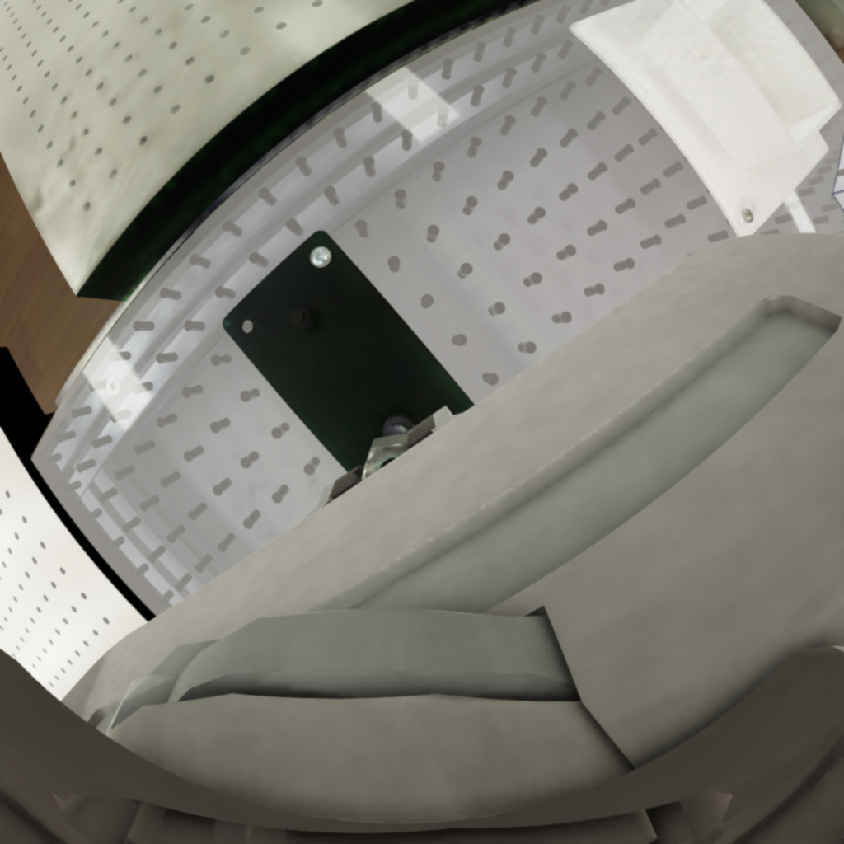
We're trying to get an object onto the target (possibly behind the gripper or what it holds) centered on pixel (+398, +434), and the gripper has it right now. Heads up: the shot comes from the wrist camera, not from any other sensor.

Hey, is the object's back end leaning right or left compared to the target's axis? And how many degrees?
right, 1 degree
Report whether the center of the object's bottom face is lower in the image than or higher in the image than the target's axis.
higher
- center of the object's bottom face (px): (396, 462)
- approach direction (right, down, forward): [-0.03, -0.18, 0.98]
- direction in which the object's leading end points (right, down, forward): [-0.04, -0.27, 0.96]
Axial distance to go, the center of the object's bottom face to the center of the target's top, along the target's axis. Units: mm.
Hard to tell from nearly end-on: roughly 39 to 59 mm. A look from the side would help.
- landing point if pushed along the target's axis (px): (399, 429)
